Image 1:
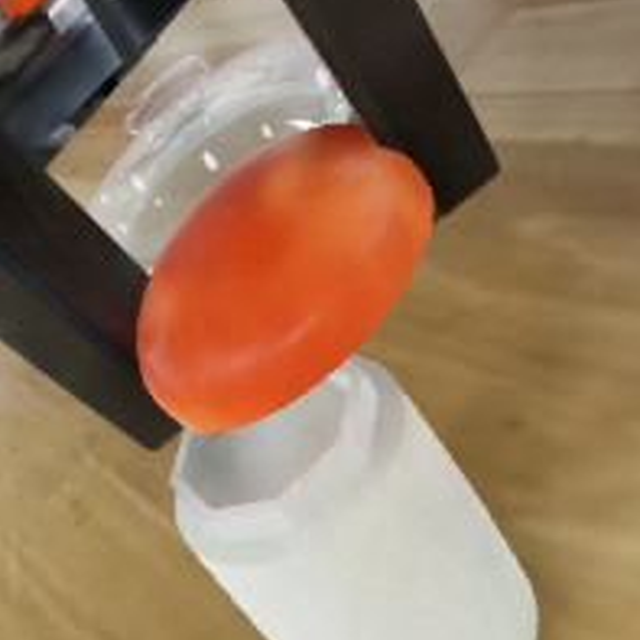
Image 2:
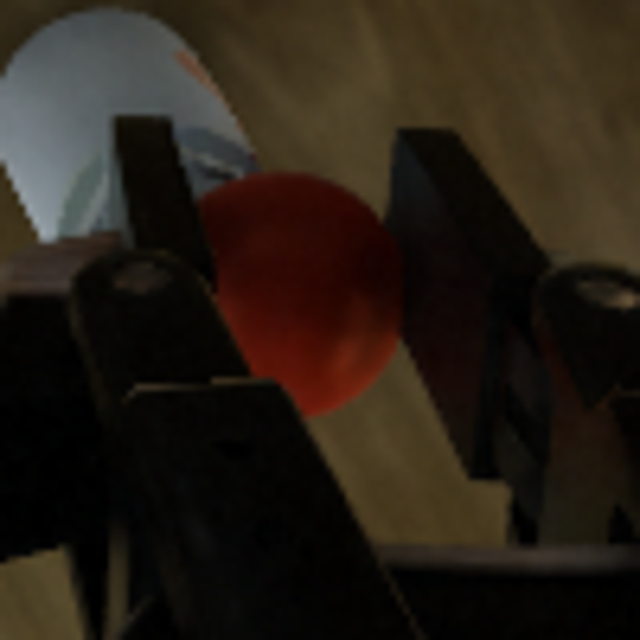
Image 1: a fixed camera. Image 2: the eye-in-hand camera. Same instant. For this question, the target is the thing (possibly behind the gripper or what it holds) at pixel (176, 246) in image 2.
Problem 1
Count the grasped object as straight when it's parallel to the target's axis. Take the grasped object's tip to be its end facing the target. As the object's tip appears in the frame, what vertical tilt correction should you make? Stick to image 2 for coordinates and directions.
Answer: Tip tilted up
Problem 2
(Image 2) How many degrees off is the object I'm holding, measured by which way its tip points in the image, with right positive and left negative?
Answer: 8°
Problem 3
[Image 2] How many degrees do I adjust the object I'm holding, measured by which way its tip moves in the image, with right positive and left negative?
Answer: -8°
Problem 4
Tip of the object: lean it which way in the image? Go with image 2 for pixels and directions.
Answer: Left
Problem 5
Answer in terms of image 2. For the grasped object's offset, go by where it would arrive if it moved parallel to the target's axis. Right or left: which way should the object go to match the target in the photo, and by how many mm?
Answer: Left, 9.2 mm
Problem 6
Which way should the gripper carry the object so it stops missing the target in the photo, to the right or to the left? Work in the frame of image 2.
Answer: It should carry it to the left.
